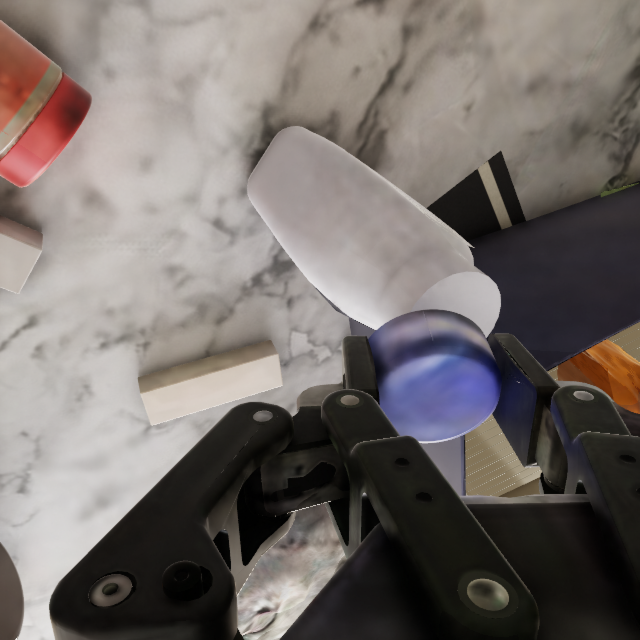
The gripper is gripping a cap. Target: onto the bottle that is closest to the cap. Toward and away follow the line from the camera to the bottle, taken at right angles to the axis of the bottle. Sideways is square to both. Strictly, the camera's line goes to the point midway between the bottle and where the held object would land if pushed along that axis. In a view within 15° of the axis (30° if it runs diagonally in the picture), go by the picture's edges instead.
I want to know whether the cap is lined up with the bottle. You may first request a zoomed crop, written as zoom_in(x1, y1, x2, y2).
zoom_in(260, 170, 590, 500)
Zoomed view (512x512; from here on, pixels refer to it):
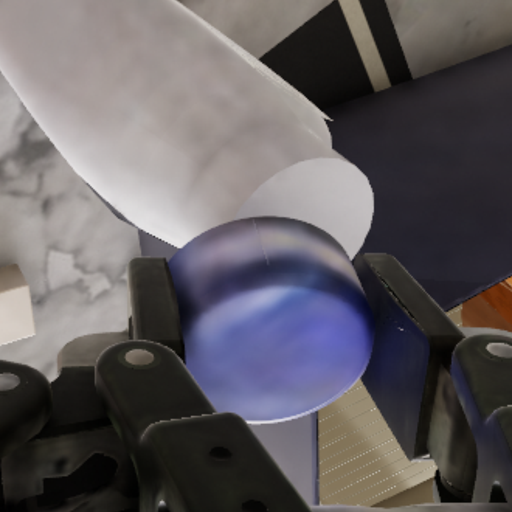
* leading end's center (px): (252, 295)
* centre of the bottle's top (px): (298, 236)
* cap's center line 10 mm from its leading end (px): (261, 332)
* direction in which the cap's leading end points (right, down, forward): [-0.01, -0.62, 0.79]
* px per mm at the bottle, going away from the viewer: 3.3
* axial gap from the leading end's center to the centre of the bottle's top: 11.3 mm
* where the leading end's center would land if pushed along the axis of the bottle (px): (224, 264)

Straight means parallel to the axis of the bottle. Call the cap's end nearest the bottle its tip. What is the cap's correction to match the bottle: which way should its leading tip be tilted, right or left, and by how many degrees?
Left, 18.7 degrees

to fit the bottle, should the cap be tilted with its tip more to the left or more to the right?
left
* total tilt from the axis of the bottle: 20.9°
